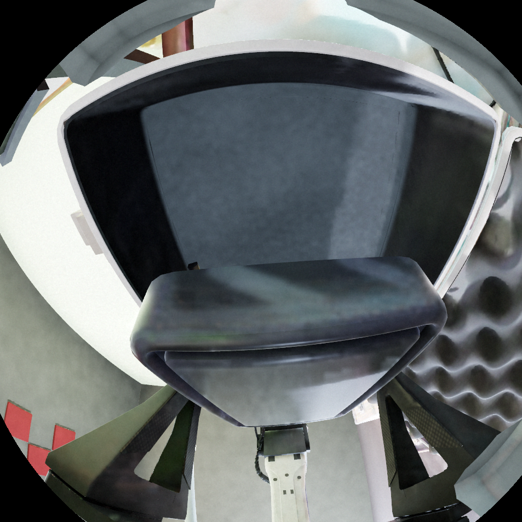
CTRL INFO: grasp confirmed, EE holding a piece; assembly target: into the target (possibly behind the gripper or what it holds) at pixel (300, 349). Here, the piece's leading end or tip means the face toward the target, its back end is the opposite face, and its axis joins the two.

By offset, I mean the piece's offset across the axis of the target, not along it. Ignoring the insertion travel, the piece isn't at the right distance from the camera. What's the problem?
It's too close to the camera.
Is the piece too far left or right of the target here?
left
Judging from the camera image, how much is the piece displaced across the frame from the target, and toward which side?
8.1 mm toward the left
